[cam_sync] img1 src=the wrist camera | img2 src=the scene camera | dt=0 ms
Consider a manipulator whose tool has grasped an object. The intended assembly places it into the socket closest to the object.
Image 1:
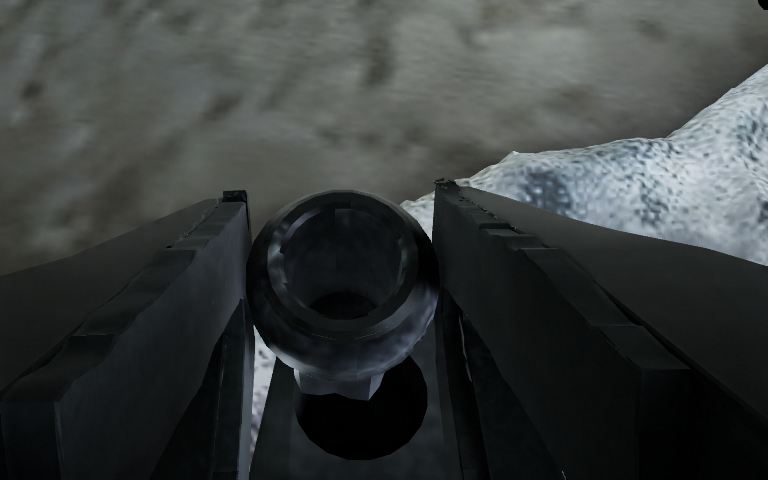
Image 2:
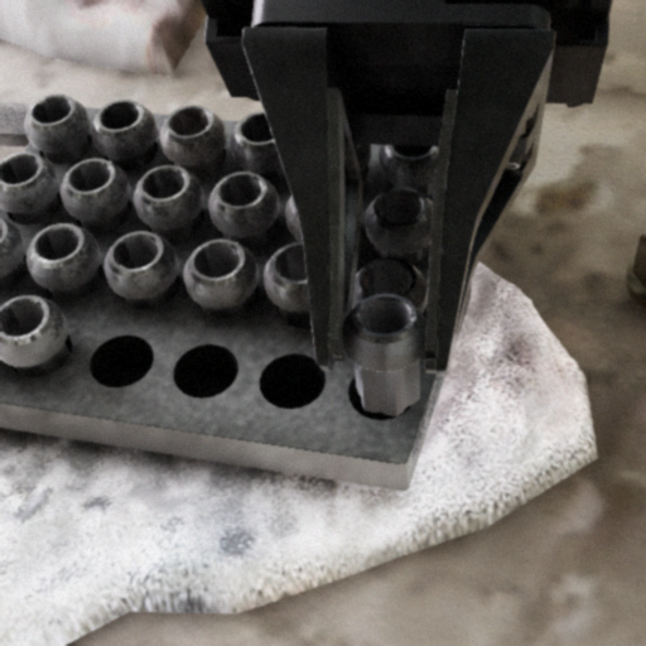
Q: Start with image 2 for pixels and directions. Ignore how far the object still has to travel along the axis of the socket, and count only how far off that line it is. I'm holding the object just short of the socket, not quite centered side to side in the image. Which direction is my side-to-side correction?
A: Leftward.
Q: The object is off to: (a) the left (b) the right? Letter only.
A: b
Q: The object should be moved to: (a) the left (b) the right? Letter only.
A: a
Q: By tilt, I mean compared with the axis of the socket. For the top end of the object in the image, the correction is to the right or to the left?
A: left
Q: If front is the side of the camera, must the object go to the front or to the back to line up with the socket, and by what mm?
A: To the back, 5 mm.
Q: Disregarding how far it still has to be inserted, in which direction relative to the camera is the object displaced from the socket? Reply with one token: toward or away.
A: toward
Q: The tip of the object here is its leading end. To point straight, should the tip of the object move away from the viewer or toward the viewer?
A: away
